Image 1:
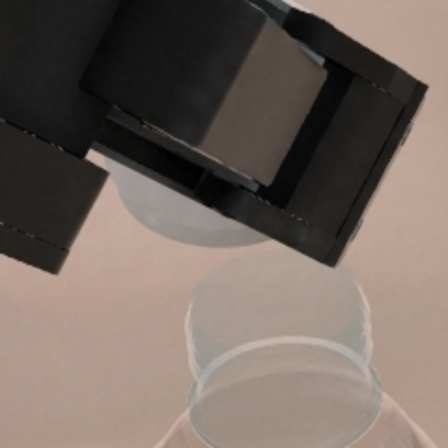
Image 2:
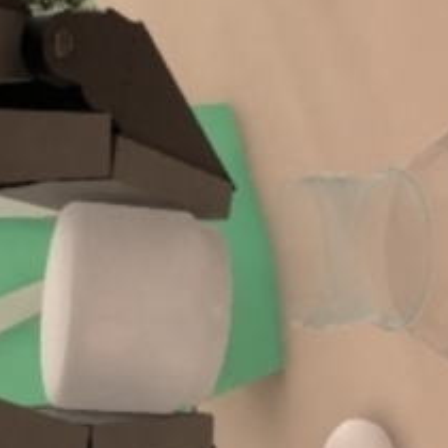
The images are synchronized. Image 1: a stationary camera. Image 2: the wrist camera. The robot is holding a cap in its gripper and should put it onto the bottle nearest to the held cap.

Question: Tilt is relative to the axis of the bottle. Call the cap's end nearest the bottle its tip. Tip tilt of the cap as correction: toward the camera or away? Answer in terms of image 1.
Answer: As correction, the tip should be tilted 5° toward the camera.
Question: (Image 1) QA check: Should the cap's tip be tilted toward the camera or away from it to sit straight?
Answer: The tip should be tilted 5° toward the camera.
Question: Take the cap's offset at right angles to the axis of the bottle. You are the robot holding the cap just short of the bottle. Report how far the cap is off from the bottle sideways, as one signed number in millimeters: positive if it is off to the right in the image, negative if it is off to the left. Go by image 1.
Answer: -7 mm
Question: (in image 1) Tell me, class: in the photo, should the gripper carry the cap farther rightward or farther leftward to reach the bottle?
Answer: It should carry it farther rightward.
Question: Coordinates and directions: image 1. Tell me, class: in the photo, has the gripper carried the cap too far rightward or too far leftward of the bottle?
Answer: It has carried it too far leftward.
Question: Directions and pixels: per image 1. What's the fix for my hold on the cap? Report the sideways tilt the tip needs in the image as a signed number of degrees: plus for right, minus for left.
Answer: 6°
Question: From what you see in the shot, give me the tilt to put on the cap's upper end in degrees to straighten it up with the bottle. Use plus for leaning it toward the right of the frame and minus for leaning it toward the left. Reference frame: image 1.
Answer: -6°
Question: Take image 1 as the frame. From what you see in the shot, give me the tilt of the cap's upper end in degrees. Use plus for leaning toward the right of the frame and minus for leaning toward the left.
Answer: 6°
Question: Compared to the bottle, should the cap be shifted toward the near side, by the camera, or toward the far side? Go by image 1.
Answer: Toward the near side, 7 mm.
